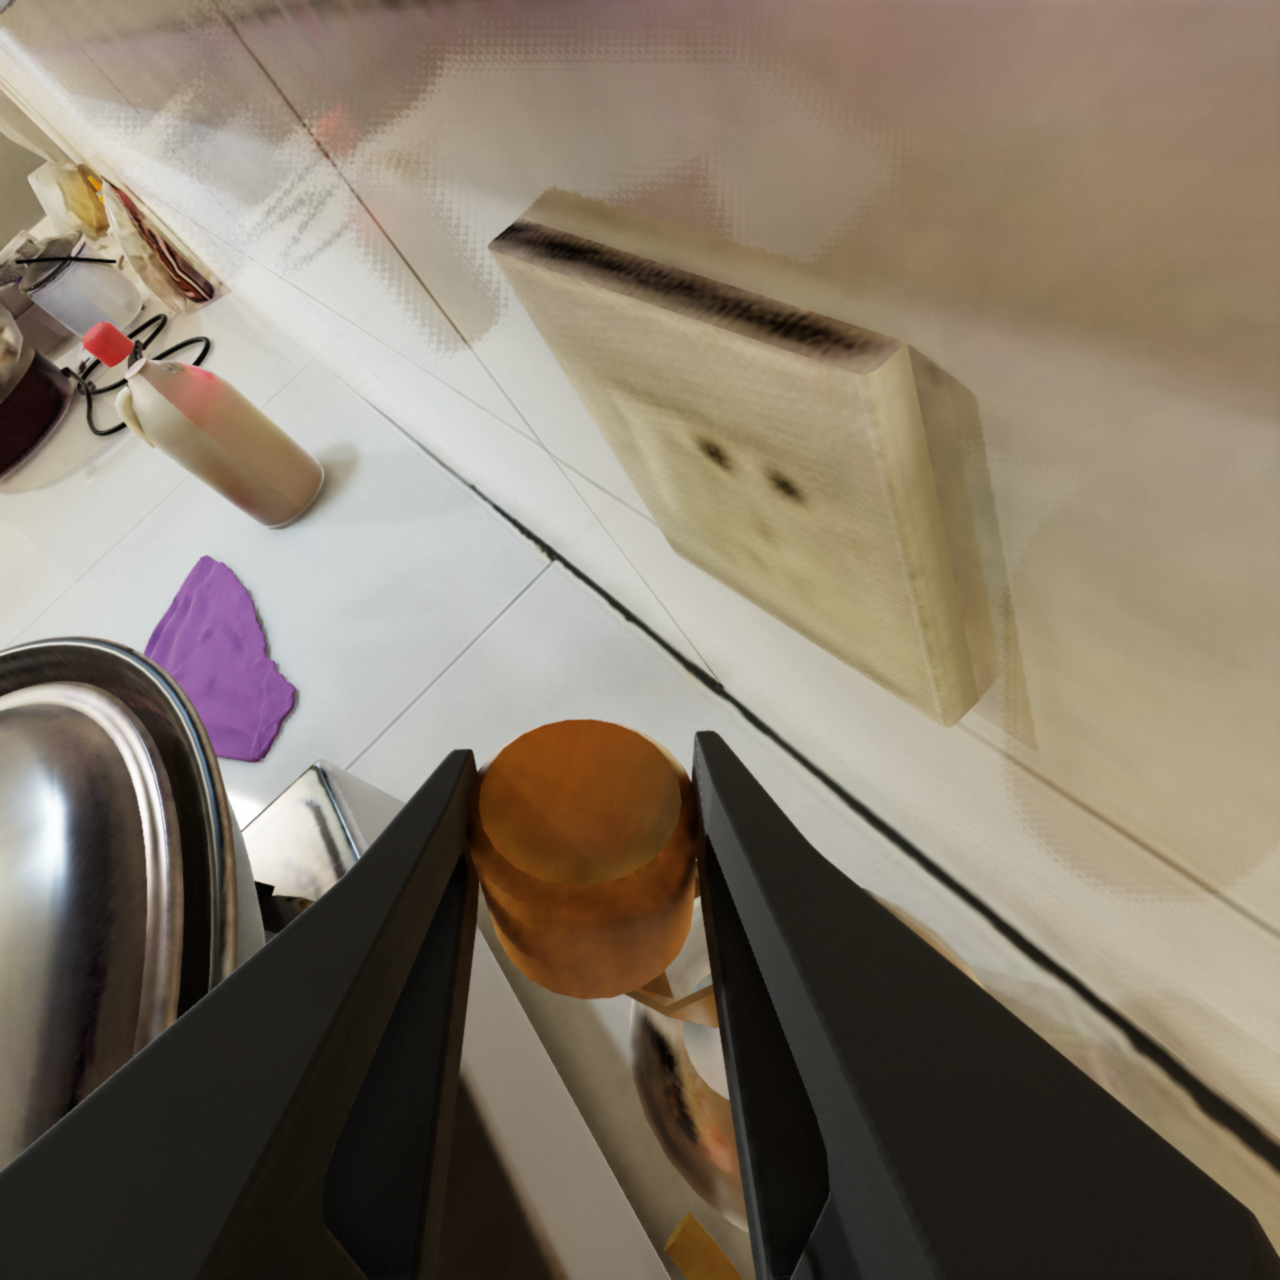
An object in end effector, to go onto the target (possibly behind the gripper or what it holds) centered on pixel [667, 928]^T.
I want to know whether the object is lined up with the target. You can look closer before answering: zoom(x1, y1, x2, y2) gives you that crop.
zoom(360, 700, 790, 1130)
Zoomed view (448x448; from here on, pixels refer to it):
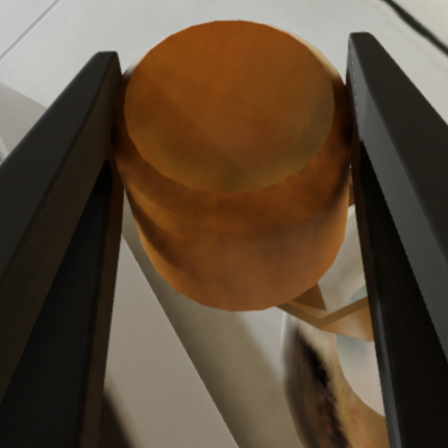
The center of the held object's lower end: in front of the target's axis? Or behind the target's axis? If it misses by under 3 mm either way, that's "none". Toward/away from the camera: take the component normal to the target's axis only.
Behind
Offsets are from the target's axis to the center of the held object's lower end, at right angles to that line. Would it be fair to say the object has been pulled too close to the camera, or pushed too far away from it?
pushed
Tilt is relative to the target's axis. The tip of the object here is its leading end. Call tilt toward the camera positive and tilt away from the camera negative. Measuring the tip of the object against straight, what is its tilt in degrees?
-17.3°
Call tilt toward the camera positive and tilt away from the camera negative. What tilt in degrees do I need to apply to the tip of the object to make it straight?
+17.3°
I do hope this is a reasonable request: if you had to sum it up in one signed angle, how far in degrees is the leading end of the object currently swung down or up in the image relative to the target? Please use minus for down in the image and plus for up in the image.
-25.8°
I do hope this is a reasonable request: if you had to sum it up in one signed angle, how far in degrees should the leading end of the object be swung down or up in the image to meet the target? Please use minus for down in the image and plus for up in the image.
+25.8°
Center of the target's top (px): (320, 238)
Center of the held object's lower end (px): (242, 204)
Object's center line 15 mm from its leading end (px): (242, 153)
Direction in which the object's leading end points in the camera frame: [-0.04, 0.75, 0.67]
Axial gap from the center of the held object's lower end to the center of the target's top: 20 mm
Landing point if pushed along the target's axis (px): (293, 228)
